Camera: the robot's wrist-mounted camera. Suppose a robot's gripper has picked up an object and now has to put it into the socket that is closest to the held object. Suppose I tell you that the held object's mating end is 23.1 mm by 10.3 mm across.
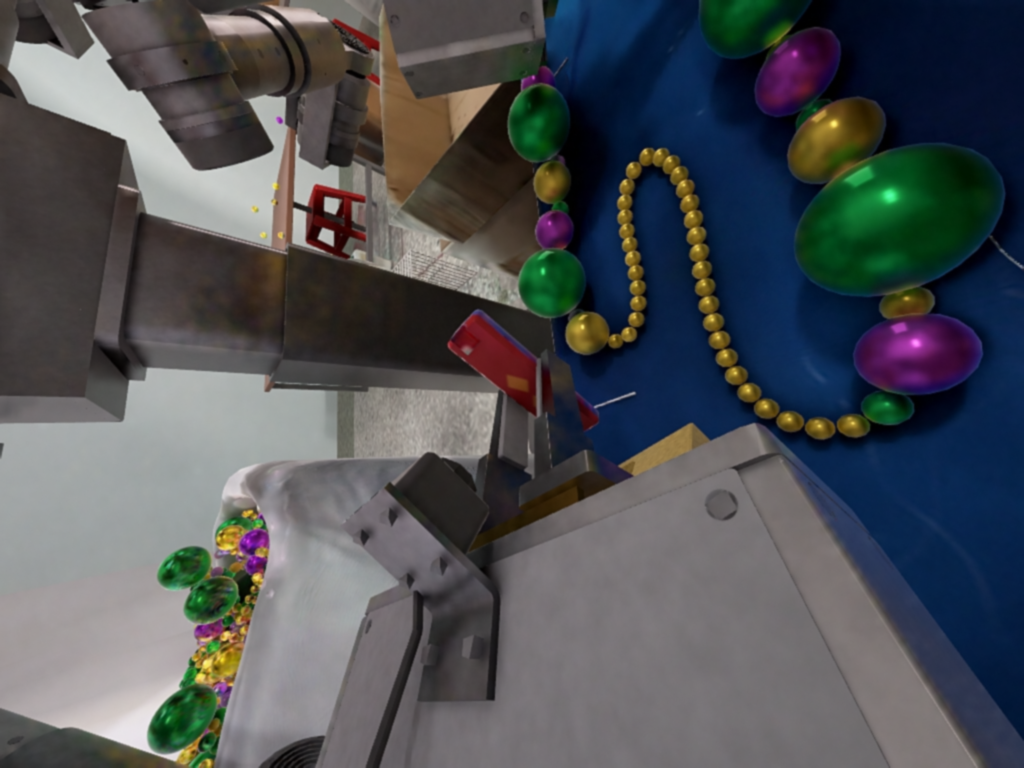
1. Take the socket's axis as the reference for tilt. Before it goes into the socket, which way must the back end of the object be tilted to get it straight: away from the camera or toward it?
The back end must be tilted 20° away from the camera.
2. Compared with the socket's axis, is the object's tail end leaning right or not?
no
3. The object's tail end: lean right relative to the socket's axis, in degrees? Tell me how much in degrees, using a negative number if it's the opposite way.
-6
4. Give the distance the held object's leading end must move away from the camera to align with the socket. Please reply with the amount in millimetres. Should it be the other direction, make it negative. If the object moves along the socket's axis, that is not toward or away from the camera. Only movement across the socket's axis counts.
-8.2
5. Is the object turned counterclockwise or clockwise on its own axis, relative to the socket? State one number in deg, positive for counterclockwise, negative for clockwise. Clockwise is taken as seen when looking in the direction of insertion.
3
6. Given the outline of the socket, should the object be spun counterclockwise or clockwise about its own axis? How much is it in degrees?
clockwise, 3°
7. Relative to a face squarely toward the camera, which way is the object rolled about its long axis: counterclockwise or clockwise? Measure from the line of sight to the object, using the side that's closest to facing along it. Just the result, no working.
clockwise
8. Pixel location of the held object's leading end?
(583,428)
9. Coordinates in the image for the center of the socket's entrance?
(612,479)
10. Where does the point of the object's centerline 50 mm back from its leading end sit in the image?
(511,368)
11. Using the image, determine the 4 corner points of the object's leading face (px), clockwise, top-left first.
(568,432), (600,411), (600,424), (567,444)
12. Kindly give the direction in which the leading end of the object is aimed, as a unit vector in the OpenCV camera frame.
[0.75, 0.61, 0.27]
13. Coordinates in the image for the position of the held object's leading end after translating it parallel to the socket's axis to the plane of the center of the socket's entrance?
(619,465)
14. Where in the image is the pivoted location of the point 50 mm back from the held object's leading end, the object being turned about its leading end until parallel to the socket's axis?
(516,358)
